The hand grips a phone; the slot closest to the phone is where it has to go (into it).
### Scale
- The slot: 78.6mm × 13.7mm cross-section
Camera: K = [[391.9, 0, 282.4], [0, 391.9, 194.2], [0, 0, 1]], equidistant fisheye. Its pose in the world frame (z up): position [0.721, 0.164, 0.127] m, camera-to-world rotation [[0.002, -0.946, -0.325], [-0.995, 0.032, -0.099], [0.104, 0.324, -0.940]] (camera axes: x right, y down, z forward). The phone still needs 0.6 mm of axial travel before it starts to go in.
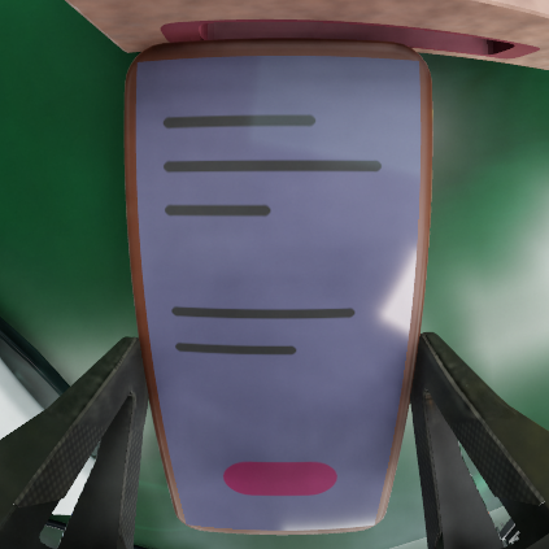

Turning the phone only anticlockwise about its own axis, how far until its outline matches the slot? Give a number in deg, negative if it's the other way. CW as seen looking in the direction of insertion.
-6
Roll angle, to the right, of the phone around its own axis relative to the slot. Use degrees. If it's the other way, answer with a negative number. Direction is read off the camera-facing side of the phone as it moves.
-6
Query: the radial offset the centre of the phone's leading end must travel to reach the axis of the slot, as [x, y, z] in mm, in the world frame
[1.2, -21.3, 5.1]
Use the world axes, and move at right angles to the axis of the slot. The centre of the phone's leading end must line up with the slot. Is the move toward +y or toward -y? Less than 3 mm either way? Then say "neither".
-y
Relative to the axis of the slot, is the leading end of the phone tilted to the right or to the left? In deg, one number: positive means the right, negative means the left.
1
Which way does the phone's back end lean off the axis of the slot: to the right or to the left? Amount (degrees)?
left, 1°
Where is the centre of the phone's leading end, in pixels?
(277, 40)
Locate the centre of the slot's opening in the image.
(370, 34)
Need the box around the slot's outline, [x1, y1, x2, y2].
[196, 23, 520, 55]
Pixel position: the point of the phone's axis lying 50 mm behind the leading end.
(278, 248)
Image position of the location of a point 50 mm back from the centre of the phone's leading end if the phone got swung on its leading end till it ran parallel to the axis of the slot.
(282, 249)
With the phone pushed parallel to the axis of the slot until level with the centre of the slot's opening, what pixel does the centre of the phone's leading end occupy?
(277, 38)
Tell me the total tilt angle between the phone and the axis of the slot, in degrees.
1°
